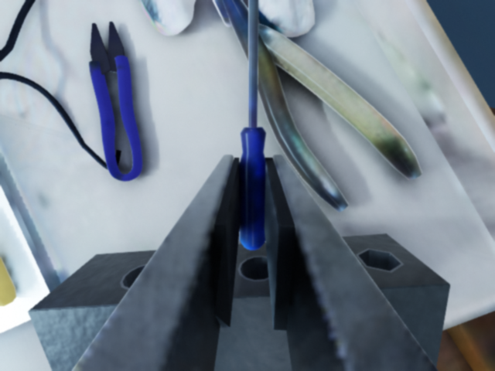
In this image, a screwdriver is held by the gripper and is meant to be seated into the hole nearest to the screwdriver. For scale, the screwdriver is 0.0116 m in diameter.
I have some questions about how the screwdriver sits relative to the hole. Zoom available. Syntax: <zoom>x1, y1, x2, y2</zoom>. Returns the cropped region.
<zoom>160, 120, 350, 310</zoom>
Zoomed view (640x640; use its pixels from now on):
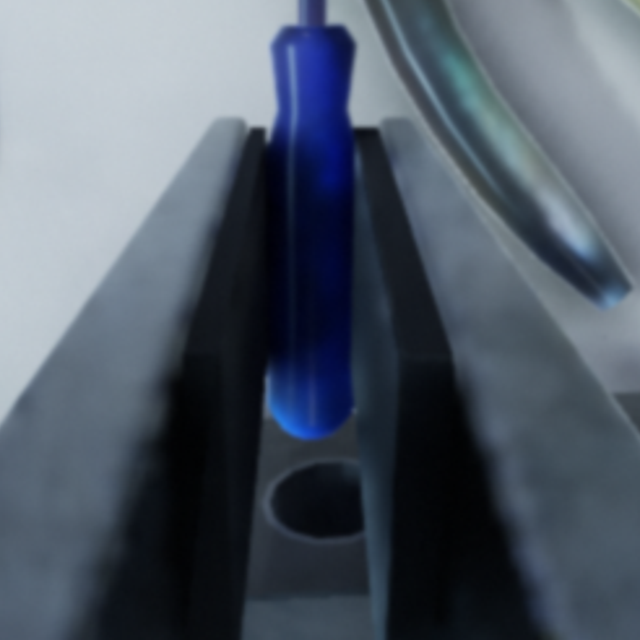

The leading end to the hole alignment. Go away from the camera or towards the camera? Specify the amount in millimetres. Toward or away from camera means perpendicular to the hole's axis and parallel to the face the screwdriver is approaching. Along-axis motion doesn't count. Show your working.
Leading end at [311, 420], hole at [331, 497]
Gap along the axis ≈ 11.9 mm
Pushed straight in, it lands at [318, 500]
Its miss has a component of 2.2 px towards the camera
Scale that way ≈ 4.56 px/mm
Offset = 2.2 / 4.56 = 0.5 mm
Final answer: 0.5 mm away

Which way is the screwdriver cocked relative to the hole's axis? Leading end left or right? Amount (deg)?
5° left

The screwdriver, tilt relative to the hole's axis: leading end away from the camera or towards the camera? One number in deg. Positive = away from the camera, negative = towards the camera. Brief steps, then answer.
If it were straight, the screwdriver would be seen about 60° from end-on
It's seen about 56° from end-on
Its tail end leans 60 - 56 = 4° towards the camera, so its leading end points away from the camera
Final answer: 4
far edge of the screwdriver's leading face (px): [310, 399]
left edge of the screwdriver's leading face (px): [273, 421]
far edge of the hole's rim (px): [328, 461]
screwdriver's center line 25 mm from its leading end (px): [312, 241]
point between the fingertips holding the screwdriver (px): [311, 234]
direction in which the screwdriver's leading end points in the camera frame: [0.00, 0.94, 0.33]
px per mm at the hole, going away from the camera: 4.5
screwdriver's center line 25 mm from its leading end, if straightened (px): [294, 237]
